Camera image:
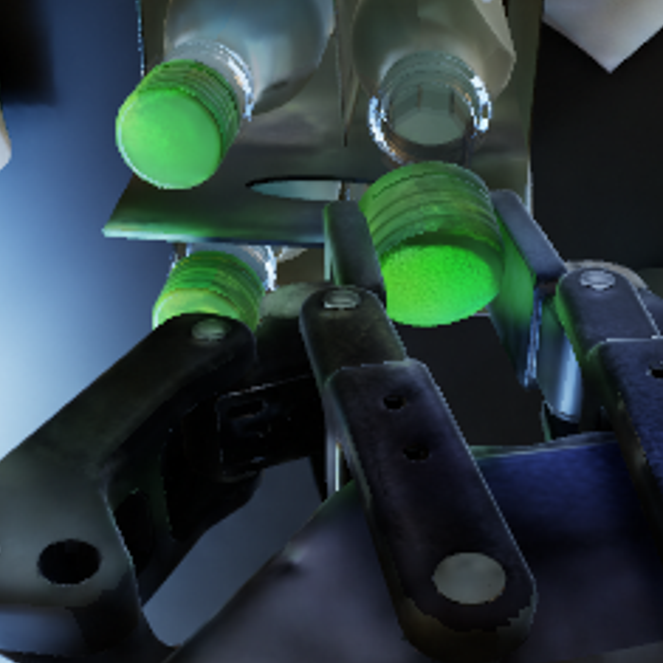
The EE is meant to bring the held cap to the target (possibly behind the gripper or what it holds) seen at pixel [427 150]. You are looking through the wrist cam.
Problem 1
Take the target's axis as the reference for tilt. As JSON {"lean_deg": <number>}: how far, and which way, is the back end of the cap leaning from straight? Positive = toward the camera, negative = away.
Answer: {"lean_deg": -15}
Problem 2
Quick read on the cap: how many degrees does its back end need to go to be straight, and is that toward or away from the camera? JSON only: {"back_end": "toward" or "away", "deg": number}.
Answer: {"back_end": "toward", "deg": 15}
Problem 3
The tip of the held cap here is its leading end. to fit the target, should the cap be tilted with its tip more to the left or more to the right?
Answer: right
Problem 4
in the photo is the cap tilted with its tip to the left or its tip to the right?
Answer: left
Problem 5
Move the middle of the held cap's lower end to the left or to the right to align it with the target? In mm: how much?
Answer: 0 mm
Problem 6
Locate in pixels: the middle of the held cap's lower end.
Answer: (422, 212)
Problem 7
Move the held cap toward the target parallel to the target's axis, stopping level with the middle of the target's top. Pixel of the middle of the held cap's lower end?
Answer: (426, 152)
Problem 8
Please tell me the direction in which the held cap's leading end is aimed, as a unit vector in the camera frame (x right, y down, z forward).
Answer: [-0.06, -0.60, 0.80]
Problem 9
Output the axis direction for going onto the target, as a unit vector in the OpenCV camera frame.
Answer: [0.15, -0.37, 0.92]
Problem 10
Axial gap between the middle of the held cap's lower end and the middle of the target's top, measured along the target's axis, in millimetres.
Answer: 27 mm
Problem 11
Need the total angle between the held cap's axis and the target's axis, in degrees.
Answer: 19°
